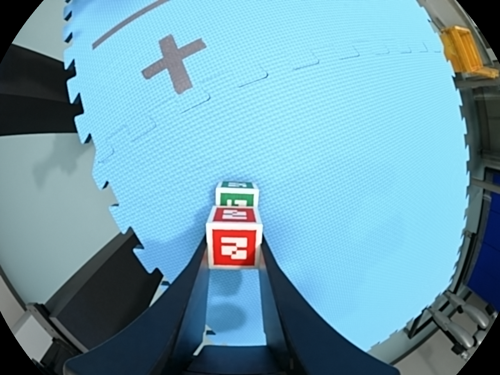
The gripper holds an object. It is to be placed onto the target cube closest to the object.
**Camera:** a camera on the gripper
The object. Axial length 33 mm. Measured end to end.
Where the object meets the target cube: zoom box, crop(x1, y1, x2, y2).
crop(160, 140, 280, 260)
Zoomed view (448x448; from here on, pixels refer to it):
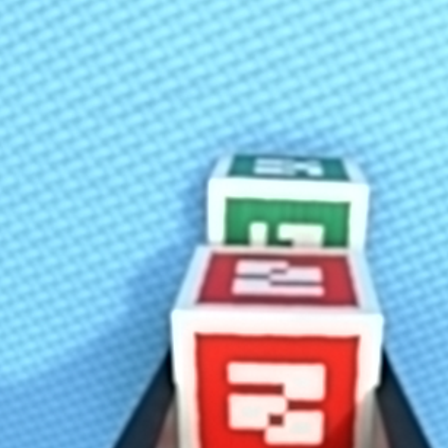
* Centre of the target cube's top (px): [285, 258]
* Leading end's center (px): [278, 322]
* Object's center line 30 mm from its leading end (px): [276, 396]
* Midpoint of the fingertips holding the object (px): [272, 346]
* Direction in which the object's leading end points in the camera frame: [-0.06, -0.23, 0.97]
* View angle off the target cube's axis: 19°
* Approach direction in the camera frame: [-0.07, -0.22, 0.97]
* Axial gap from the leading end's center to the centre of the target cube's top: 8.5 mm
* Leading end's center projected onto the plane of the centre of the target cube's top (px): [278, 306]
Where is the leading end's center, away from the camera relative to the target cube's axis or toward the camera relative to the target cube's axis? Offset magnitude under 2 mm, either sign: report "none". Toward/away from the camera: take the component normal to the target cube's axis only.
Away
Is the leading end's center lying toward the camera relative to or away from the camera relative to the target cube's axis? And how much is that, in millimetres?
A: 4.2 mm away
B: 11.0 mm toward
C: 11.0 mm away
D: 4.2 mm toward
C
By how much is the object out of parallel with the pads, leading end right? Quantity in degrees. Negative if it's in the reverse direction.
-1
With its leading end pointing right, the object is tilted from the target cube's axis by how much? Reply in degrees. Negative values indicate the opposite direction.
0
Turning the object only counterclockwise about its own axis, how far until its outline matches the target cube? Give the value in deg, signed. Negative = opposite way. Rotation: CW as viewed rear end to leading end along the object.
-1
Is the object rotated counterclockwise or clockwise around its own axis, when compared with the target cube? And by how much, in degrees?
Counterclockwise, 1°
